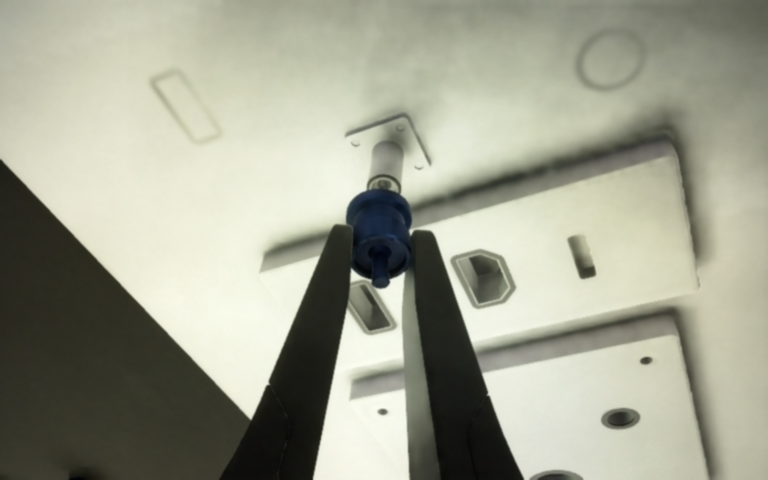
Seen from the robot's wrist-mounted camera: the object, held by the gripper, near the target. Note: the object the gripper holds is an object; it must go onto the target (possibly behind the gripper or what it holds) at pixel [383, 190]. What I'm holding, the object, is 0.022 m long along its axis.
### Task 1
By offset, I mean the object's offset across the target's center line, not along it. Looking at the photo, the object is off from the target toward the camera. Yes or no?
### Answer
Yes
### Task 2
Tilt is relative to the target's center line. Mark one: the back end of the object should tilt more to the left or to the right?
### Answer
left
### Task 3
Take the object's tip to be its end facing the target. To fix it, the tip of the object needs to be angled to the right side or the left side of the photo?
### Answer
It needs to be angled to the right side.
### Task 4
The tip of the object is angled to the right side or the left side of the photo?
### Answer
It is angled to the left side.
